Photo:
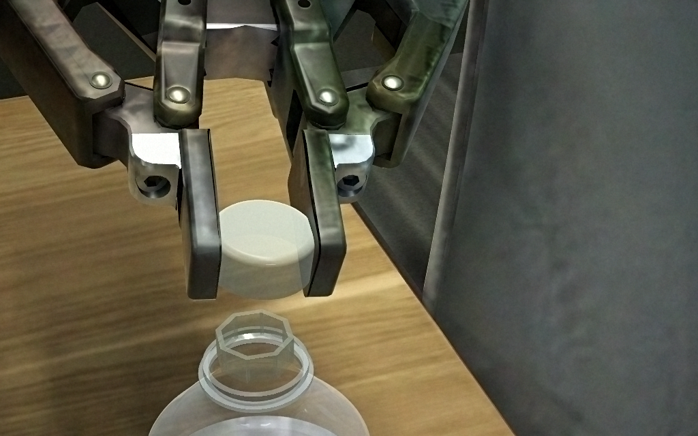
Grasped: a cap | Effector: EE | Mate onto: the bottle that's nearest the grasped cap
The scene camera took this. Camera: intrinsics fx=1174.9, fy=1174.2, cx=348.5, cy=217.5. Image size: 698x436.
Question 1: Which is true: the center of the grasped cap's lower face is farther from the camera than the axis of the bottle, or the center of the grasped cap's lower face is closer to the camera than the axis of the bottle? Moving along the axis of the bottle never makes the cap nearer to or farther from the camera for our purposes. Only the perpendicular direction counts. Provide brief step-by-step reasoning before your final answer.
Lower end at (260, 266), bottle at (254, 333)
Gap along the axis ≈ 24.3 mm
Pushed straight on, it lands at (262, 343)
Its miss has a component of 10.1 px closer to the camera
Scale that way ≈ 2.55 px/mm
Offset = 10.1 / 2.55 = 4.0 mm
=> closer
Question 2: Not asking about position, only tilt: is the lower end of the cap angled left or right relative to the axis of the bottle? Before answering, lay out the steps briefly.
Lower end at (260, 266)
10 mm back along its center line: (263, 232)
If it were straight, that would be at (259, 231)
The difference has a component of 4.3 px right
At about 4.26 px/mm, that's 4.3 / 4.26 = 1.0 mm
Its top leans asin(1.0 / 10) = 6° that way, so its lower end points left
=> left
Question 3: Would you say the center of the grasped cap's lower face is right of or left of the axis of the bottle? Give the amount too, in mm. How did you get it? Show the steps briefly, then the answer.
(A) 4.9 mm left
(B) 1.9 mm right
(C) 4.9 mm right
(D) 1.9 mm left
Lower end at (260, 266), bottle at (254, 333)
Gap along the axis ≈ 24.3 mm
Pushed straight on, it lands at (262, 343)
Its miss has a component of 7.6 px right
Scale that way ≈ 3.96 px/mm
Offset = 7.6 / 3.96 = 1.9 mm
=> B
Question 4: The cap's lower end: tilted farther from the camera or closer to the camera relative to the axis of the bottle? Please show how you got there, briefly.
Lower end at (260, 266)
10 mm back along its center line: (263, 232)
If it were straight, that would be at (259, 231)
The difference has a component of 0.8 px closer to the camera
At about 2.43 px/mm, that's 0.8 / 2.43 = 0.3 mm
Its top leans asin(0.3 / 10) = 2° that way, so its lower end points farther from the camera
=> farther
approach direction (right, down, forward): [-0.02, 0.83, 0.56]
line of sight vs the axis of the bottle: 50°
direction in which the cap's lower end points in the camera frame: [-0.12, 0.81, 0.58]
